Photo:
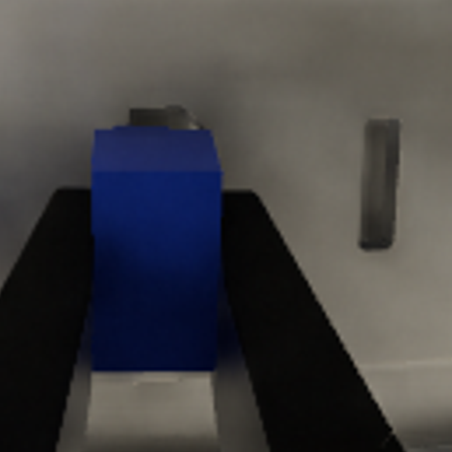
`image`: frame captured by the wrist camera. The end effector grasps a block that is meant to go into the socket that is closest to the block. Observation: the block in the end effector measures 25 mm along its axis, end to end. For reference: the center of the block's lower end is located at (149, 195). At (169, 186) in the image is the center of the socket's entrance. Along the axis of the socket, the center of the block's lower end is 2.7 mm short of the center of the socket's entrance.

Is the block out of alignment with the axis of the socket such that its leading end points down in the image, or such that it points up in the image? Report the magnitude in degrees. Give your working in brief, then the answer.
Leading end at (149, 195)
20 mm back along its center line: (154, 255)
If it were straight, that would be at (195, 239)
The difference has a component of 14.2 px down in the image
At about 9.52 px/mm, that's 14.2 / 9.52 = 1.5 mm
Its tail end leans asin(1.5 / 20) = 4° that way, so its leading end points up in the image
So: 4° up

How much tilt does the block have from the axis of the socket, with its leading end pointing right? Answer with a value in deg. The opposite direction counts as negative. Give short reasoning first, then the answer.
Leading end at (149, 195)
20 mm back along its center line: (154, 255)
If it were straight, that would be at (195, 239)
The difference has a component of 39.8 px left
At about 9.62 px/mm, that's 39.8 / 9.62 = 4.1 mm
Its tail end leans asin(4.1 / 20) = 12° that way, so its leading end points right
So: 12

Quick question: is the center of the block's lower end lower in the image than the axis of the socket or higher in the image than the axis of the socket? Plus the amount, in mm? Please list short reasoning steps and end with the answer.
Leading end at (149, 195), socket at (169, 186)
Gap along the axis ≈ 2.7 mm
Pushed straight in, it lands at (144, 190)
Its miss has a component of 2.9 px down in the image
Scale that way ≈ 8.32 px/mm
Offset = 2.9 / 8.32 = 0.3 mm
So: 0.3 mm lower
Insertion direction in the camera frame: [-0.30, -0.25, 0.92]
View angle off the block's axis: 18°
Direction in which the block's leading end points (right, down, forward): [-0.09, -0.33, 0.94]
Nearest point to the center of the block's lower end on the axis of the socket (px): (174, 191)
